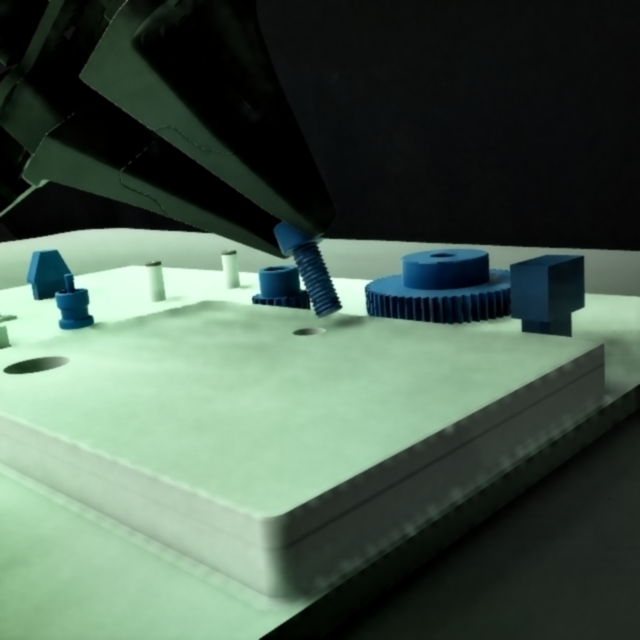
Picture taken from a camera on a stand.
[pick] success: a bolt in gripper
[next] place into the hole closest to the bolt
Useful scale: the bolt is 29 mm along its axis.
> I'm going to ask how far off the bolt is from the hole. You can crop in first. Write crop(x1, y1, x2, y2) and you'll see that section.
crop(260, 220, 400, 360)
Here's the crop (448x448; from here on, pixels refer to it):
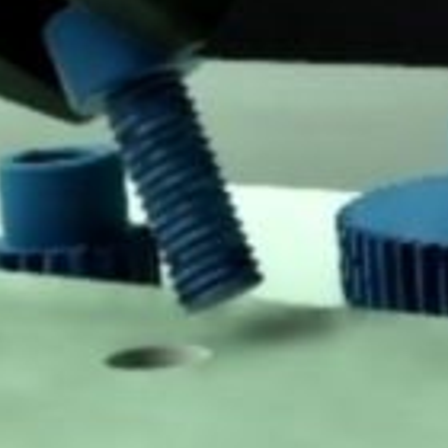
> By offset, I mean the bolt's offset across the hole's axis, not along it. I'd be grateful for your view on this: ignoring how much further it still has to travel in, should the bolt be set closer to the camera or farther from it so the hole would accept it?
closer
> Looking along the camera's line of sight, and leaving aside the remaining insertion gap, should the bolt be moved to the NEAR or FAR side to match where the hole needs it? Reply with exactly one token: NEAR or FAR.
NEAR
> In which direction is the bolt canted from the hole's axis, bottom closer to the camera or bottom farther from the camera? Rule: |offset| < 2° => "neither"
closer
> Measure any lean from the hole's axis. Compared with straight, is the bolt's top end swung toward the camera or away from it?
The top end is swung away from the camera.
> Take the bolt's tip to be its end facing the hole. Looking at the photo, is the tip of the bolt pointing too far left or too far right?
It's pointing too far right.
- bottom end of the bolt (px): (224, 297)
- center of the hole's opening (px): (157, 356)
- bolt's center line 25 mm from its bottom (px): (120, 41)
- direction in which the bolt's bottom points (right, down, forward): [0.37, 0.92, -0.11]
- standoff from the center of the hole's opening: 3.7 mm
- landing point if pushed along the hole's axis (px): (228, 338)
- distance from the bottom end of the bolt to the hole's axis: 7.9 mm
